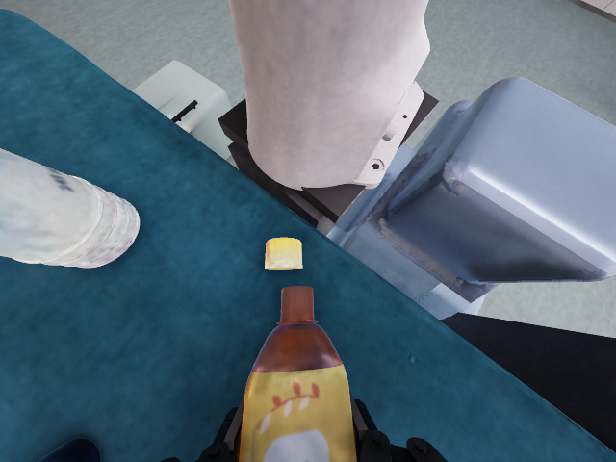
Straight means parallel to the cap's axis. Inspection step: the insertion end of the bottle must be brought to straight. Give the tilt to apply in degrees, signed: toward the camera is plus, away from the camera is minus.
11.3°
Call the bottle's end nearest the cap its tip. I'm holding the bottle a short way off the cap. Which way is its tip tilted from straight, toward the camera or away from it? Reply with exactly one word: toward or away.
away
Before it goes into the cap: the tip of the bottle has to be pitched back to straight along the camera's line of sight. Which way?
Toward the lens
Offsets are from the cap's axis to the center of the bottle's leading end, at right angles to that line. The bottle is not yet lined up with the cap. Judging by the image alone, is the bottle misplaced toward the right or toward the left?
Toward the right
